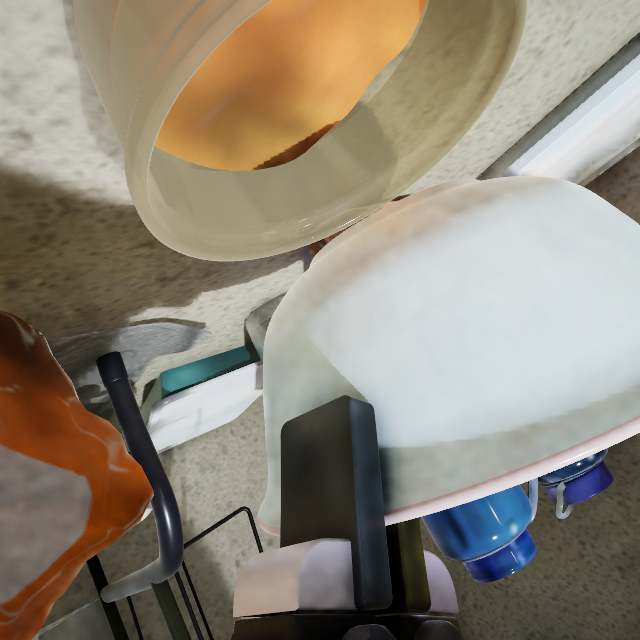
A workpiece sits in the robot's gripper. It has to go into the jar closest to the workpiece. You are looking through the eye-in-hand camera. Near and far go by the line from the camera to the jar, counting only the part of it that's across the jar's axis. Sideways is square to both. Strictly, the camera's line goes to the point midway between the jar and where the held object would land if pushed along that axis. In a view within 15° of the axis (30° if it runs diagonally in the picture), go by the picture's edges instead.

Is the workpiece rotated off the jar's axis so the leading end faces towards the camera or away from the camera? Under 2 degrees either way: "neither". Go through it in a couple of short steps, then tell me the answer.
If it were straight, the workpiece would be seen about 71° from end-on
It's seen about 78° from end-on
Its rear end leans 78 - 71 = 7° away from the camera, so its leading end points towards the camera
Answer: towards
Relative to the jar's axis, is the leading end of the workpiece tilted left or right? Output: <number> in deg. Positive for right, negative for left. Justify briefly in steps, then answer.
Leading end at (393, 229)
50 mm back along its center line: (461, 371)
If it were straight, that would be at (476, 365)
The difference has a component of 16.2 px left
At about 3.35 px/mm, that's 16.2 / 3.35 = 4.8 mm
Its rear end leans asin(4.8 / 50) = 6° that way, so its leading end points right
Answer: +6
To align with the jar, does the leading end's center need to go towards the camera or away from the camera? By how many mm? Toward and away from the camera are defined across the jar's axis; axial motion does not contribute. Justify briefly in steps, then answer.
Leading end at (393, 229), jar at (339, 145)
Gap along the axis ≈ 11.3 mm
Pushed straight in, it lands at (376, 201)
Its miss has a component of 65.8 px away from the camera
Scale that way ≈ 1.53 px/mm
Offset = 65.8 / 1.53 = 43.0 mm
Answer: towards, 43.0 mm
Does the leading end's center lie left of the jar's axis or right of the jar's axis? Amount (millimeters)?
right, 0.6 mm
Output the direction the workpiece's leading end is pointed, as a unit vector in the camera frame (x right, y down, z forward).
[-0.41, -0.91, 0.11]
